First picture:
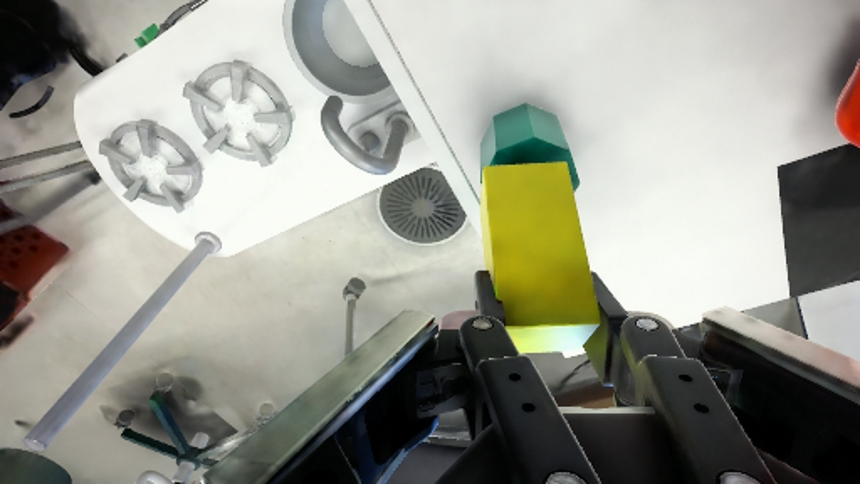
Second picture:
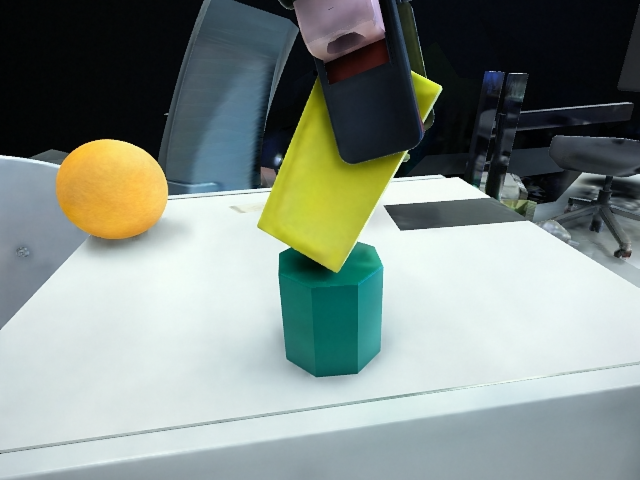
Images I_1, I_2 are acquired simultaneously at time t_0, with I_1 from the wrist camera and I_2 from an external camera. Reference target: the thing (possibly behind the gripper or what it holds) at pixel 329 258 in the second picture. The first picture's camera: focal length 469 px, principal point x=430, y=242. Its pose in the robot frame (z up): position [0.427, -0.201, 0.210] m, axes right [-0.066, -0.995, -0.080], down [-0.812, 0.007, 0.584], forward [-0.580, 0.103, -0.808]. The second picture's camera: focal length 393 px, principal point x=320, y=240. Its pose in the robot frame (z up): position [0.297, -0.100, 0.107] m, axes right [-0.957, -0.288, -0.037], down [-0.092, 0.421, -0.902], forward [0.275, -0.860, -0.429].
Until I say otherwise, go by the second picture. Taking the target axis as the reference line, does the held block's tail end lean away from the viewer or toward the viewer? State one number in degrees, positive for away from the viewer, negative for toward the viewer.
-4

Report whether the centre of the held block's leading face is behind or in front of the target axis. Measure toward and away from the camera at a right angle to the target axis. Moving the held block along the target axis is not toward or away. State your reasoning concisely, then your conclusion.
The second picture: leading end at x=310, y=235, target at x=329, y=258
The first picture: leading end at x=520, y=187, target at x=530, y=184
Let g be the gap along the axis, d the offset away from the second picture's camera, and s the offset to the right in the second picture
s ≈ -6.3 mm
In the second picture it looks 8.2 mm out along the axis: 0.88 g + 0.47 d + 0.01 s = 8.2
In the first picture it looks -3.9 mm across the axis (right is positive): 1.0 d + 0.09 s = -3.9
Solving: g = 11.2 mm, d = -3.3 mm
Final answer: In front

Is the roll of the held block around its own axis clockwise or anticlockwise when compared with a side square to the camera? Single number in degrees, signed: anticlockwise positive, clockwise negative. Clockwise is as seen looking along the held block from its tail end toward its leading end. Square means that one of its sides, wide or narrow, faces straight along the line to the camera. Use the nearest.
-8

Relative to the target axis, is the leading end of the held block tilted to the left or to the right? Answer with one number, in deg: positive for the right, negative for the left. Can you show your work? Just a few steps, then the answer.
Leading end at x=310, y=235
20 mm back along its center line: x=334, y=185
If it were straight, that would be at x=307, y=179
The difference has a component of 26.9 px to the right
At about 3.08 px/mm, that's 26.9 / 3.08 = 8.7 mm
Its tail end leans asin(8.7 / 20) = 26° that way, so its leading end points to the left
Final answer: -26

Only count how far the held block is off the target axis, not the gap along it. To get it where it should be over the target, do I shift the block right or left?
right

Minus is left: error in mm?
-6.3 mm

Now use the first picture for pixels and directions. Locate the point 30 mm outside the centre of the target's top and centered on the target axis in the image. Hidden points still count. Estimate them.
x=538, y=225

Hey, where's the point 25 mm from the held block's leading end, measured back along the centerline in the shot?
x=528, y=244

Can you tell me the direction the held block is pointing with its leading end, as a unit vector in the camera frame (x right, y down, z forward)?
[-0.03, -0.88, 0.48]

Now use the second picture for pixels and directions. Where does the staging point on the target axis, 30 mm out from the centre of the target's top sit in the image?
x=326, y=179

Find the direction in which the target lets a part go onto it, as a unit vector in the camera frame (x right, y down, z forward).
[0.04, 0.90, 0.43]

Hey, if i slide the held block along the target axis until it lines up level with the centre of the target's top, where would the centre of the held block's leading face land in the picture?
x=312, y=263

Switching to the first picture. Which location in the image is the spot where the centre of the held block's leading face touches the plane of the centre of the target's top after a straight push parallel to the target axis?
x=517, y=173

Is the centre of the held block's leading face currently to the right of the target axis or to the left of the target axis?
Left

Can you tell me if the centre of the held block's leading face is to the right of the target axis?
No
